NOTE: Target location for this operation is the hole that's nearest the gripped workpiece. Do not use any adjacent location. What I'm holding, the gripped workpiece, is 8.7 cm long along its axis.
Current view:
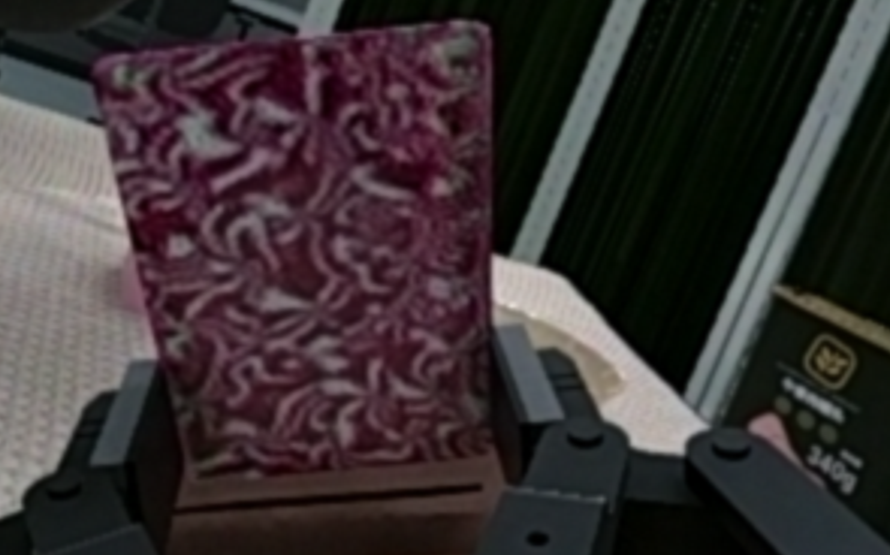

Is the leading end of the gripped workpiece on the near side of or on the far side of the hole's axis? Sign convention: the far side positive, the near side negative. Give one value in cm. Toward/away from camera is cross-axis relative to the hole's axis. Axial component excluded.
0.19
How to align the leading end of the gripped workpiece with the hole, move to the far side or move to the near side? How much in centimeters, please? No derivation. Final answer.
0.19 cm to the near side
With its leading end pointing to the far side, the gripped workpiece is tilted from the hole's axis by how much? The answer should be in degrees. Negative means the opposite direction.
-8
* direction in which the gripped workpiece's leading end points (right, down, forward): [0.07, 0.84, 0.53]
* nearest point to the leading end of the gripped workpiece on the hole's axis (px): x=327, y=479
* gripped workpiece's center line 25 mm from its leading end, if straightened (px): x=336, y=381
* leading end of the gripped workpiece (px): x=341, y=469
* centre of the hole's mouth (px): x=328, y=499
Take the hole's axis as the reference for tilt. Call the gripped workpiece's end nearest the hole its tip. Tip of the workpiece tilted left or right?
Right
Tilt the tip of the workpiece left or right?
Left
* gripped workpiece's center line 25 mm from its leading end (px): x=329, y=367
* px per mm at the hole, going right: 5.4
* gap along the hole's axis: 0.64 cm
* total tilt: 8°
